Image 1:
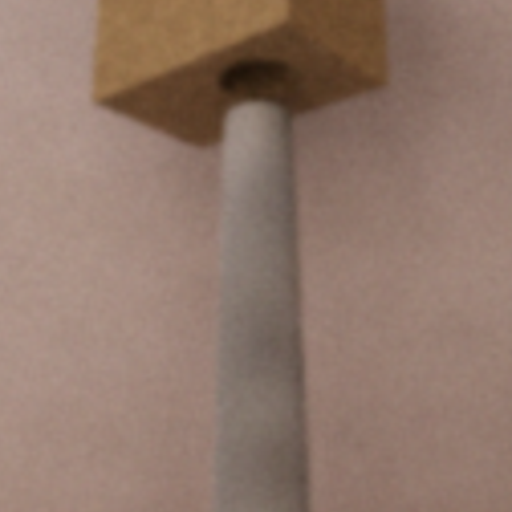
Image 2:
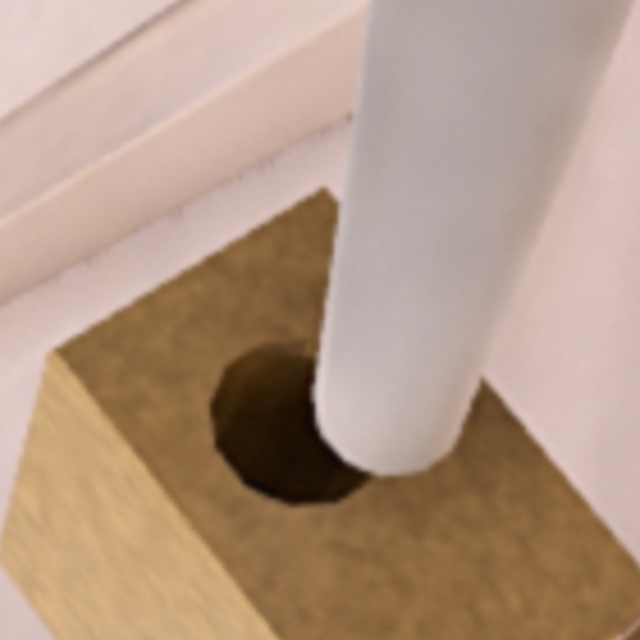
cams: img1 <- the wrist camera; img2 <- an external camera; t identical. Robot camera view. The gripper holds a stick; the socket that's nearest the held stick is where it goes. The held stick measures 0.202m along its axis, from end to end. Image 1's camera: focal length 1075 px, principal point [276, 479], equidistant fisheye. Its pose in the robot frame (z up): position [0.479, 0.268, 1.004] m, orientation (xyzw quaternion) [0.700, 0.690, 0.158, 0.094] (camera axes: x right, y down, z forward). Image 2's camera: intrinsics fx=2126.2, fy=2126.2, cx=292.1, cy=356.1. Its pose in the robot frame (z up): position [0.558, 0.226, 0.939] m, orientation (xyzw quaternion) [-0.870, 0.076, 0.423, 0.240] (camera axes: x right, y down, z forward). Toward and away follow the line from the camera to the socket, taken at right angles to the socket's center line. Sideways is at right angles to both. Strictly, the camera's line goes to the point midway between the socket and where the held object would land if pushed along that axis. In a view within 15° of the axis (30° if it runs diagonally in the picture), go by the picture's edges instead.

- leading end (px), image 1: [258, 119]
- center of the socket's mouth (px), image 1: [260, 79]
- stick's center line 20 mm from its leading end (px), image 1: [260, 270]
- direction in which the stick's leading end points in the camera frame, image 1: [-0.01, -0.97, 0.25]
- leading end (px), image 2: [389, 406]
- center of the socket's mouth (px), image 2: [300, 421]
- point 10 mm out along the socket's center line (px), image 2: [343, 339]
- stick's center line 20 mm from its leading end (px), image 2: [441, 213]
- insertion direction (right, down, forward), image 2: [-0.21, 0.43, 0.88]
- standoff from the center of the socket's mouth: 3.3 mm
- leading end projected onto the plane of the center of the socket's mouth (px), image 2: [374, 431]
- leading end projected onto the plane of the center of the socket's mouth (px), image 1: [258, 95]
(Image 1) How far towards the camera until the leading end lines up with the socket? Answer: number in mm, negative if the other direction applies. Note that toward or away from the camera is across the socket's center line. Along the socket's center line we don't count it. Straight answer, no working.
4.1
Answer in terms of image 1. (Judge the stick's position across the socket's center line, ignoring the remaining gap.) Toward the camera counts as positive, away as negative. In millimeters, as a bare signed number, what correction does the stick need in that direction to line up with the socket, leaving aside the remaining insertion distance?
4.1
